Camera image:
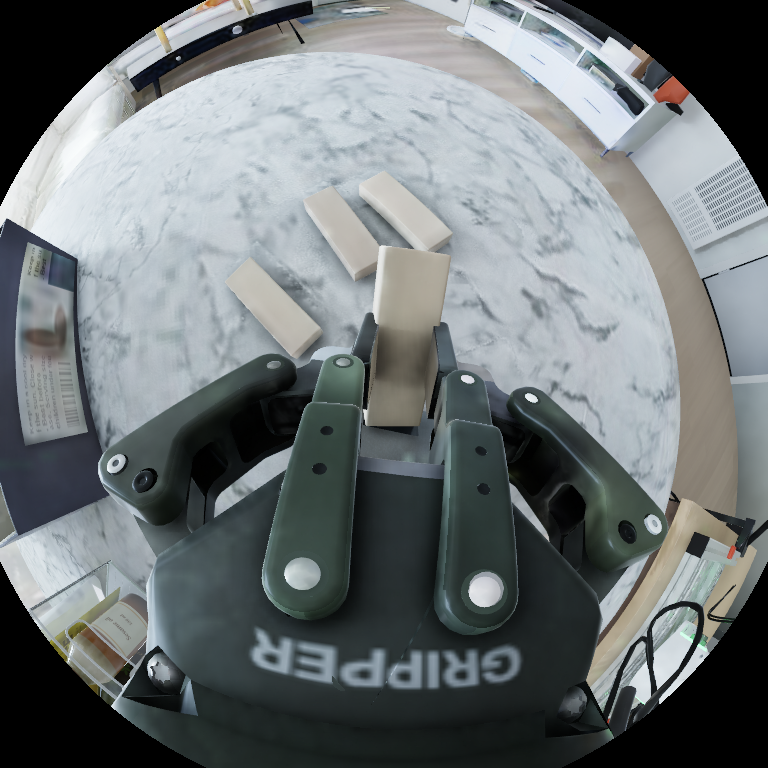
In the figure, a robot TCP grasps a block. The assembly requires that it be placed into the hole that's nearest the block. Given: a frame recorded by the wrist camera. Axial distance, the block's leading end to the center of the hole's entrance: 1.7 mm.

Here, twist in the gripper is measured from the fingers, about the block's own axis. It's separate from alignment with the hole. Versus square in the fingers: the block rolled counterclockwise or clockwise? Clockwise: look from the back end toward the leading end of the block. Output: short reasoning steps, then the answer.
Across its leading end, its midline runs from (364, 417) to (416, 418)
Square in the fingers, that would run from (364, 414) to (417, 421)
So it's rolled about 12° counterclockwise
Answer: counterclockwise
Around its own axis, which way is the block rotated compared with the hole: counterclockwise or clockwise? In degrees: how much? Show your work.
Across its leading end, its midline runs from (364, 417) to (416, 418)
Matched to the hole, that would run from (364, 414) to (417, 420)
So it's rolled about 11° counterclockwise
Answer: 11° counterclockwise
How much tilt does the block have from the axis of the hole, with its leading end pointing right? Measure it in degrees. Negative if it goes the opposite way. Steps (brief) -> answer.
Leading end at (390, 417)
50 mm back along its center line: (406, 312)
If it were straight, that would be at (419, 315)
The difference has a component of 14.2 px left
At about 2.53 px/mm, that's 14.2 / 2.53 = 5.6 mm
Its back end leans asin(5.6 / 50) = 6° that way, so its leading end points right
Answer: 6
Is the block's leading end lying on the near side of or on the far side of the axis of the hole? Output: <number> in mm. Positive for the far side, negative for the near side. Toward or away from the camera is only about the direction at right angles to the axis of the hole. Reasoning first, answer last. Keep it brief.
Leading end at (390, 417), hole at (391, 421)
Gap along the axis ≈ 1.7 mm
Pushed straight in, it lands at (389, 420)
Its miss has a component of 0.2 px to the near side
Scale that way ≈ 1.2 px/mm
Offset = 0.2 / 1.2 = 0.2 mm
Answer: -0.2
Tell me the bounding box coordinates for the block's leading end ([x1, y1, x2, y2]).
[362, 409, 420, 427]
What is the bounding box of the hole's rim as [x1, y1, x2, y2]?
[362, 406, 418, 436]
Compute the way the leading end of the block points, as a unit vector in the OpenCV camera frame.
[-0.11, 0.88, 0.45]
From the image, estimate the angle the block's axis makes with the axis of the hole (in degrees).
6
